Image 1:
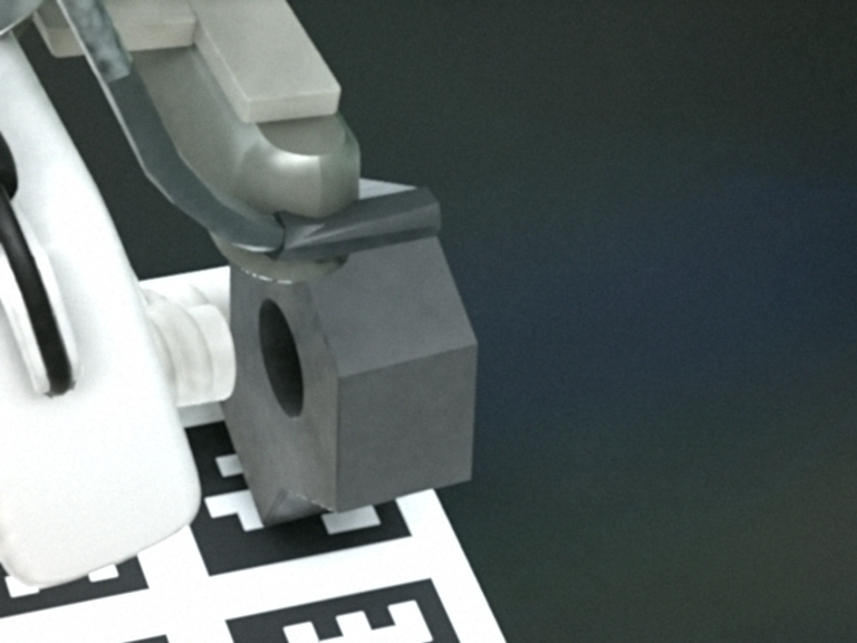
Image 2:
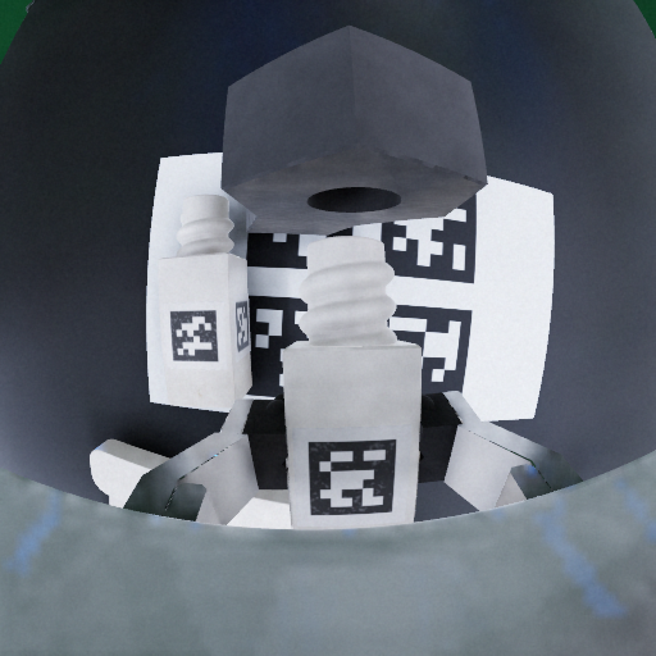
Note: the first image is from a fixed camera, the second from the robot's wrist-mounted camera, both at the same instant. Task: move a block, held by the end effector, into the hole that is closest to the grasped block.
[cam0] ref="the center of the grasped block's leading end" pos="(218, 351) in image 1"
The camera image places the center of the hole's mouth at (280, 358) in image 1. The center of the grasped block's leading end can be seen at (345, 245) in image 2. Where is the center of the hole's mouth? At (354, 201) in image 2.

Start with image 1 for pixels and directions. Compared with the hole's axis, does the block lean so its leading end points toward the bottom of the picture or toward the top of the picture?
down
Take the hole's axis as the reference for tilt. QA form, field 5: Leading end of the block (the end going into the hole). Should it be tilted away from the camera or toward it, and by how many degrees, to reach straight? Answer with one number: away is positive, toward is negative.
-4°
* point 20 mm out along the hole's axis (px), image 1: (191, 380)
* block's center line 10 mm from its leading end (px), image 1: (173, 358)
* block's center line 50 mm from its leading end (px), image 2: (349, 435)
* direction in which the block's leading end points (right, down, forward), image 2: [-0.02, -1.00, -0.01]
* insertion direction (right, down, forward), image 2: [-0.02, -0.99, -0.12]
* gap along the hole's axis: 12.9 mm
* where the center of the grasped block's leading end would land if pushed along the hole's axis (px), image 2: (344, 198)
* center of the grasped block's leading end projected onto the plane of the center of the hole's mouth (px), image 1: (276, 337)
